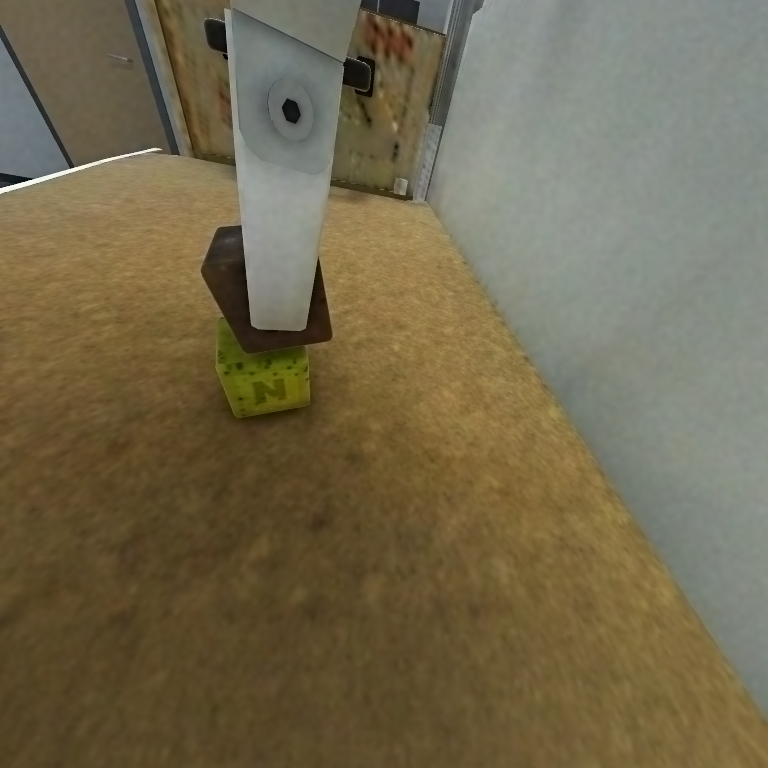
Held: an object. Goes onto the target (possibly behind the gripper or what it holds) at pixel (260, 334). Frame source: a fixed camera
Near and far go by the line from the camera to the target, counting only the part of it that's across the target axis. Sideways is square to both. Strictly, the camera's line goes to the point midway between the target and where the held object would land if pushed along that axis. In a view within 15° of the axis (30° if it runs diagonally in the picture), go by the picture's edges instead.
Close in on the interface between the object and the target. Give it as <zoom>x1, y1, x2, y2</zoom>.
<zoom>200, 200, 430, 430</zoom>
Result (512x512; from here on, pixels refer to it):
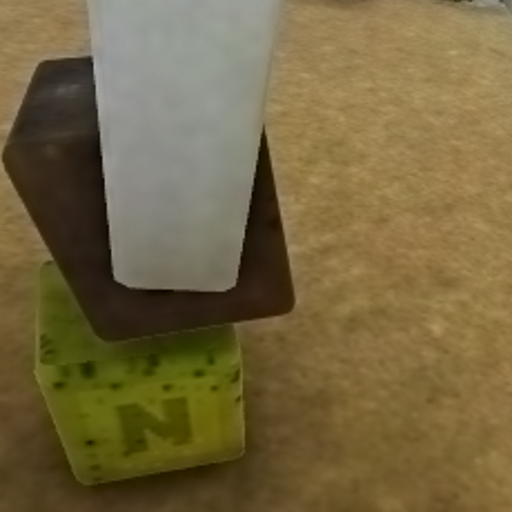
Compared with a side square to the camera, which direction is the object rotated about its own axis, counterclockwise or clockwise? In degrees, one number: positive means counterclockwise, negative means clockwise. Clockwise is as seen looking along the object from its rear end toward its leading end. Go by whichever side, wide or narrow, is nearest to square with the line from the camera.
-9
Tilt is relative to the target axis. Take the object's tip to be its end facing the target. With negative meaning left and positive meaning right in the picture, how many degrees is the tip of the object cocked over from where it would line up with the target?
10°
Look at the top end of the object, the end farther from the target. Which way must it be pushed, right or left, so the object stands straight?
Right
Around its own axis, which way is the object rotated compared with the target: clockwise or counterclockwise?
clockwise
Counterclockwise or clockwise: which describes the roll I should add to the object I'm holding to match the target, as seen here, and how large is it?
Counterclockwise, 7°.
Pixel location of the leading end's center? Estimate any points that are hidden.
(199, 277)
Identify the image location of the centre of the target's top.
(135, 299)
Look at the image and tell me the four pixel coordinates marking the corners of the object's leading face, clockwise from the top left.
(113, 240), (277, 218), (298, 318), (100, 350)
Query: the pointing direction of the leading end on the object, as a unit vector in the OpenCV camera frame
[0.00, 0.65, 0.76]
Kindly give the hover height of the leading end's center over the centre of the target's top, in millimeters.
5.4 mm
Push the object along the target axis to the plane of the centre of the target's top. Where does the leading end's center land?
(201, 298)
